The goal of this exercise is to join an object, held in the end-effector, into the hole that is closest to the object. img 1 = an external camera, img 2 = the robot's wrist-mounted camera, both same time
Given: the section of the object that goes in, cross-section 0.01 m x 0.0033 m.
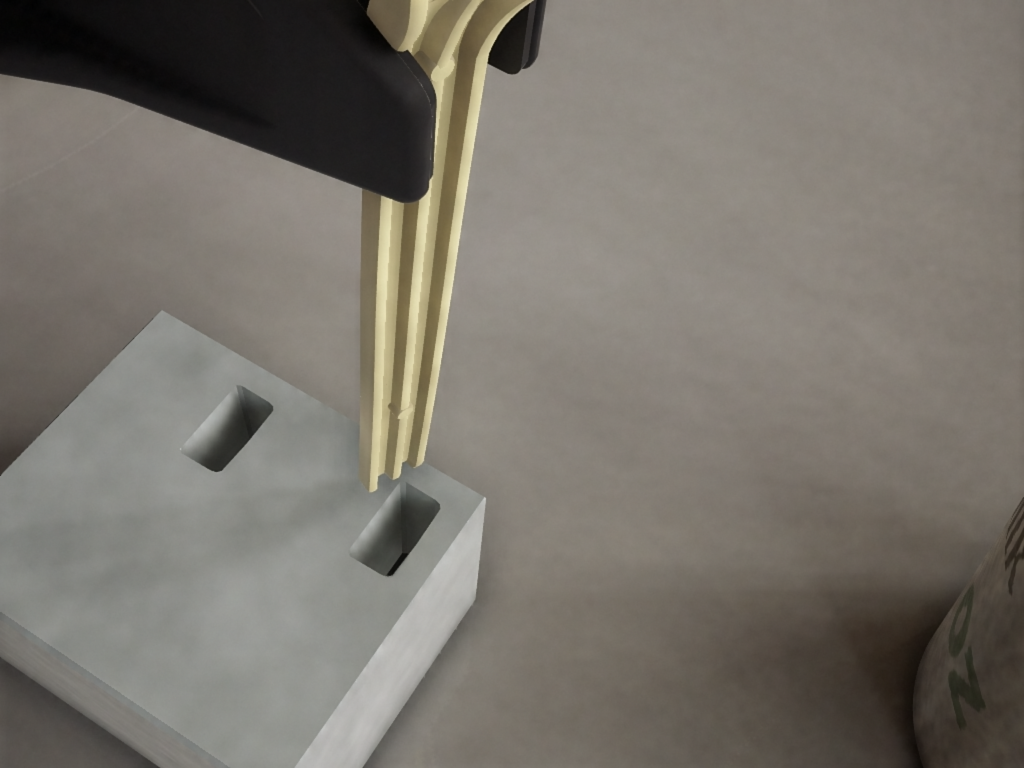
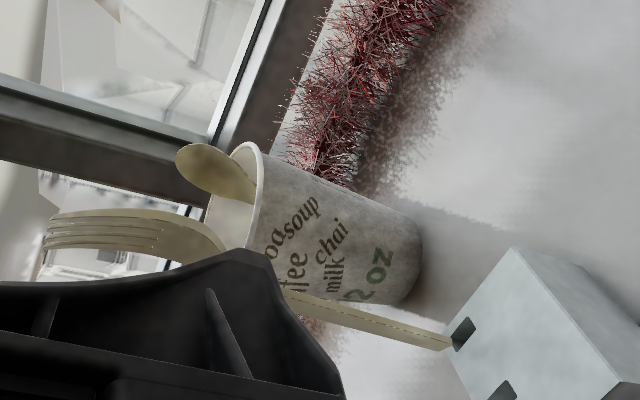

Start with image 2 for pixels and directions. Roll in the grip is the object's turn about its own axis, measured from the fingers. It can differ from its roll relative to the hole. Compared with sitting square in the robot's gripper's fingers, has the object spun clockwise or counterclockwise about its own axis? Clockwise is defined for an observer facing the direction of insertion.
clockwise
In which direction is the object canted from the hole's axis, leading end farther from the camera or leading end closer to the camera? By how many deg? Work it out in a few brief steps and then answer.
Leading end at (445, 344)
50 mm back along its center line: (337, 313)
If it were straight, that would be at (338, 326)
The difference has a component of 3.5 px farther from the camera
At about 1.39 px/mm, that's 3.5 / 1.39 = 2.5 mm
Its rear end leans asin(2.5 / 50) = 3° that way, so its leading end points closer to the camera
Final answer: closer, 3°
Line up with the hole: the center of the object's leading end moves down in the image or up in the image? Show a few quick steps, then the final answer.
Leading end at (445, 344), hole at (462, 333)
Gap along the axis ≈ 8.0 mm
Pushed straight in, it lands at (460, 347)
Its miss has a component of 13.6 px down in the image
Scale that way ≈ 2.52 px/mm
Offset = 13.6 / 2.52 = 5.4 mm
Final answer: up
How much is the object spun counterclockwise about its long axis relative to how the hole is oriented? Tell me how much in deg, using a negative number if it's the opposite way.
-24
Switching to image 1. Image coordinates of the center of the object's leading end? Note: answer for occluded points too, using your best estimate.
(391, 471)
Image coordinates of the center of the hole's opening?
(396, 528)
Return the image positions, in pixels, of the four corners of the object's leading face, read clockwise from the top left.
(357, 479), (413, 447), (424, 464), (368, 496)
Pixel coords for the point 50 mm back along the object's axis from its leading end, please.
(410, 290)
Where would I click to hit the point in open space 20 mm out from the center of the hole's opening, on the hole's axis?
(393, 465)
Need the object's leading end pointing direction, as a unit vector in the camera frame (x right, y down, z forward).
[-0.13, 0.46, 0.88]
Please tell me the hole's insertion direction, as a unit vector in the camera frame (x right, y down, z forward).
[-0.07, 0.53, 0.85]
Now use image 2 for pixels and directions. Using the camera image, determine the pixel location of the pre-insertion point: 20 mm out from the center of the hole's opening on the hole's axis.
(423, 326)
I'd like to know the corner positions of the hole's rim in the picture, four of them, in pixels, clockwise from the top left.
(467, 314), (476, 329), (456, 353), (448, 338)
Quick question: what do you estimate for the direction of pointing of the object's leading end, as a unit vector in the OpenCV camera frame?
[0.87, 0.33, 0.36]
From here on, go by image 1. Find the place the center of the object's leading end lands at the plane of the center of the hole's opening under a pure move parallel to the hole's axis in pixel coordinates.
(392, 496)
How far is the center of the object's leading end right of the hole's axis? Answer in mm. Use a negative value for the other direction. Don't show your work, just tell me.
-0.4
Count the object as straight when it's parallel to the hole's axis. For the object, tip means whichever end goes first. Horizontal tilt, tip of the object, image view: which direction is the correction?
Right
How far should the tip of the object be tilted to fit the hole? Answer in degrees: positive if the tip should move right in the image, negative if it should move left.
+3°
